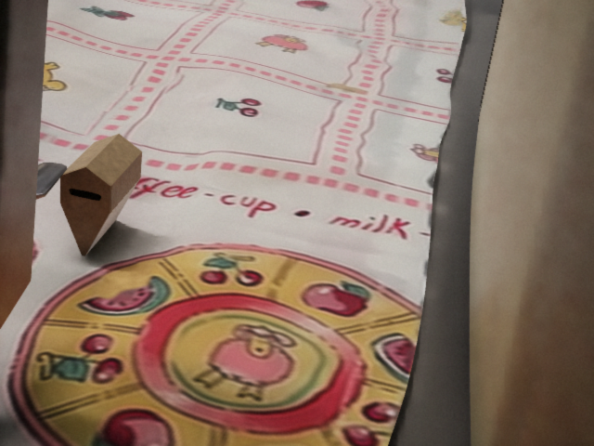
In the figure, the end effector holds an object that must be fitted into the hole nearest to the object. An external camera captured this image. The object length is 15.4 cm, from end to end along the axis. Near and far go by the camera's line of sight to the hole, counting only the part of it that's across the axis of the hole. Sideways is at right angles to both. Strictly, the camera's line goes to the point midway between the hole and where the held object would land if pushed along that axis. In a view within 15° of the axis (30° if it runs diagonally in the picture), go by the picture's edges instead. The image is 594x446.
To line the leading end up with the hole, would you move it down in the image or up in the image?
Down
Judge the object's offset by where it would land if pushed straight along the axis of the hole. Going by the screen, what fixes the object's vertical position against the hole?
Bring it lower
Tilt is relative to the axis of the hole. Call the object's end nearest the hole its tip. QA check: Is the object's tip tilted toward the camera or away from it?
The tip is tilted 8.6° away from the camera.
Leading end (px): (55, 163)
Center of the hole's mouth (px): (85, 194)
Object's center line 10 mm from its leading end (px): (44, 177)
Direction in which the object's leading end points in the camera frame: [0.06, -0.39, 0.92]
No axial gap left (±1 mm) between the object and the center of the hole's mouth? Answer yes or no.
Yes
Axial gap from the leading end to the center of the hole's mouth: 0.9 mm
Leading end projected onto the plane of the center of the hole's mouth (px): (57, 161)
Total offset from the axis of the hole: 10.5 mm
